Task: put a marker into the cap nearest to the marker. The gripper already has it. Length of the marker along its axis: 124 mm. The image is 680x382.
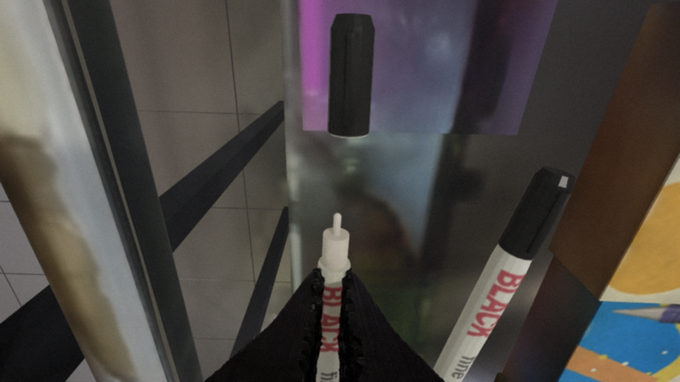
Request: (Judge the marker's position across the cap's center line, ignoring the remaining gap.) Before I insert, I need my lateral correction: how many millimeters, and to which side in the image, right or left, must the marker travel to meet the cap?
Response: 2.0 mm, right
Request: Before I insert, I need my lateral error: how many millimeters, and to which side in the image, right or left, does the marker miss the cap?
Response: 2.0 mm, left
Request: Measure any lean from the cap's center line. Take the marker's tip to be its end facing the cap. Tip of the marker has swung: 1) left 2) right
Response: 2
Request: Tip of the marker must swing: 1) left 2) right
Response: 1
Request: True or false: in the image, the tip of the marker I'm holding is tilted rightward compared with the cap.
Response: True
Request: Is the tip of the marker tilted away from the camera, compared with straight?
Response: Yes
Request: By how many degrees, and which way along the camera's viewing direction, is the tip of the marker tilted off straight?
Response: 2° away from the camera
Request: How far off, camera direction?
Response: 1.8 mm too close to the camera.
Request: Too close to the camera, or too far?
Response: Too close.
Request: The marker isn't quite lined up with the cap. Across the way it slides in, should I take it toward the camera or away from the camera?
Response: away
